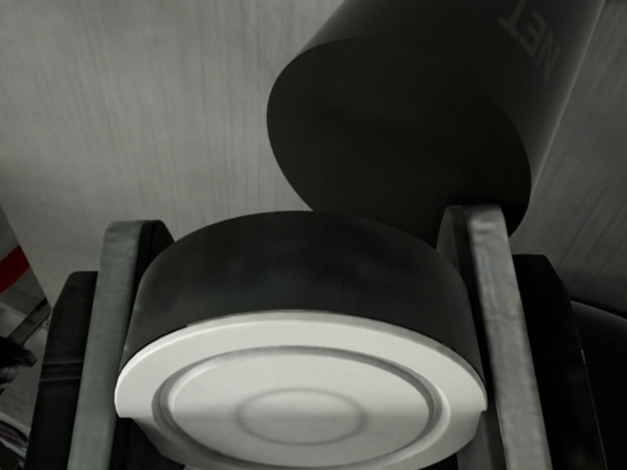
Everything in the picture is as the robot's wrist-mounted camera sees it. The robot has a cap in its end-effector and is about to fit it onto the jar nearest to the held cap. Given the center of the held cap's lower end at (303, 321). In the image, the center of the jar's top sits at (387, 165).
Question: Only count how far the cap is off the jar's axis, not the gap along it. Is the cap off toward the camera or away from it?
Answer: away

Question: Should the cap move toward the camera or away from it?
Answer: toward

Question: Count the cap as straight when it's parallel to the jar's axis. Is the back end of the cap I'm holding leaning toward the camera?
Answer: Yes.

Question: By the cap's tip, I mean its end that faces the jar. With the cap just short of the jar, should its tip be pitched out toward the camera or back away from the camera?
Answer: Out toward the camera
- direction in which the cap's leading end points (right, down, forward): [0.02, -0.75, 0.66]
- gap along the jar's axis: 0.027 m
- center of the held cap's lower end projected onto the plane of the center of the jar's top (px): (384, 180)
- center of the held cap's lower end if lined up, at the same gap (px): (304, 308)
